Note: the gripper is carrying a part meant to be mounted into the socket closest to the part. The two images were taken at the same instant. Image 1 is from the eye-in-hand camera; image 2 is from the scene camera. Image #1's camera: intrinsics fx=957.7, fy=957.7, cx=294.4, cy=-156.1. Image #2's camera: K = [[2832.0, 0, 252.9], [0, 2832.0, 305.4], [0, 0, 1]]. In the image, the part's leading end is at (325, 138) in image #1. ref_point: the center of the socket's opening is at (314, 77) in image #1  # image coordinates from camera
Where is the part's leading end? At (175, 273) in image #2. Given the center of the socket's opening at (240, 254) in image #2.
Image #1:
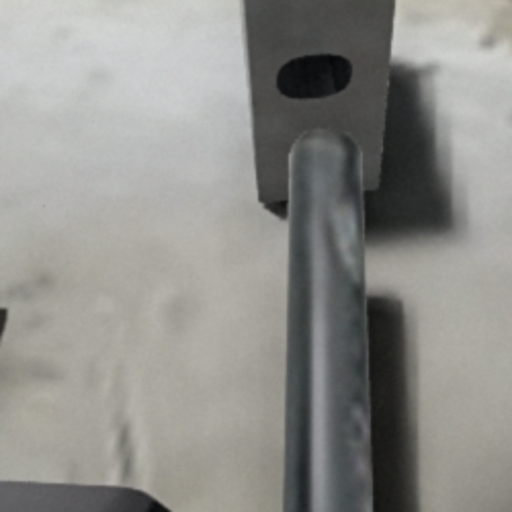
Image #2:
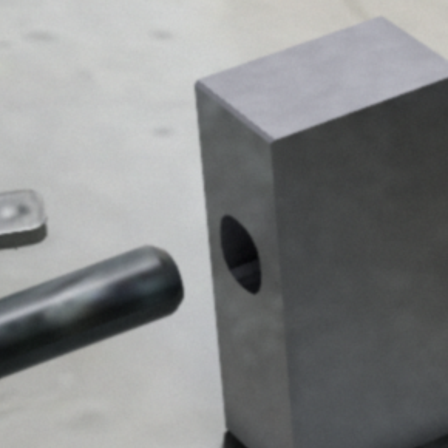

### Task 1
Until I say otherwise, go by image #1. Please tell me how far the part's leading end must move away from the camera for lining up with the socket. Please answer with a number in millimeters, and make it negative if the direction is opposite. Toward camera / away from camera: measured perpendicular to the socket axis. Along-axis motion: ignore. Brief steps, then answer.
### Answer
Image #1: leading end at (325, 138), socket at (314, 77)
Image #2: leading end at (175, 273), socket at (240, 254)
Let g be the gap along the axis, d the offset away from image #1's camera, and s the offset to the right in image #1
s ≈ 0.1 mm
In image #1 it looks 7.5 mm out along the axis: 0.83 g + 0.55 d = 7.5
In image #2 it looks -0.6 mm across the axis (down is positive): 0.86 d + 0.5 s = -0.6
Solving: g = 9.5 mm, d = -0.8 mm
Answer: +0.8
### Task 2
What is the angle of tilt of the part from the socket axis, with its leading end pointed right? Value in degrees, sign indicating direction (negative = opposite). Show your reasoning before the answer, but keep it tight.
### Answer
Leading end at (325, 138)
30 mm back along its center line: (326, 413)
If it were straight, that would be at (368, 403)
The difference has a component of 43.8 px left
At about 9.81 px/mm, that's 43.8 / 9.81 = 4.5 mm
Its tail end leans asin(4.5 / 30) = 9° that way, so its leading end points right
Answer: +9
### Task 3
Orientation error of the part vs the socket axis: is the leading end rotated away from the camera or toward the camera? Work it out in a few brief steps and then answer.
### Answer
If it were straight, the part would be seen about 60° from end-on
It's seen about 65° from end-on
Its tail end leans 65 - 60 = 5° away from the camera, so its leading end points toward the camera
Answer: Toward
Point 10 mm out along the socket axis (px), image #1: (325, 145)
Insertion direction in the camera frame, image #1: [-0.12, -0.67, 0.73]
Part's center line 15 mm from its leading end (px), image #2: (64, 314)
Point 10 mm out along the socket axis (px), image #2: (172, 280)
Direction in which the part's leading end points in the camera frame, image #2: [0.91, -0.34, 0.24]
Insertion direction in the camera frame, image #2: [0.86, -0.33, 0.40]
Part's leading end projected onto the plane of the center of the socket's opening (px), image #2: (240, 249)
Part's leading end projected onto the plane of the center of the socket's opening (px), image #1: (314, 73)
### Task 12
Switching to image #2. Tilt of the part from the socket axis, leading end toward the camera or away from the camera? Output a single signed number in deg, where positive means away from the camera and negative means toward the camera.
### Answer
-10
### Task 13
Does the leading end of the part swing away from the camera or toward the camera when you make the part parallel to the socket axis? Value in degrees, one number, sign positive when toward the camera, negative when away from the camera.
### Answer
-10
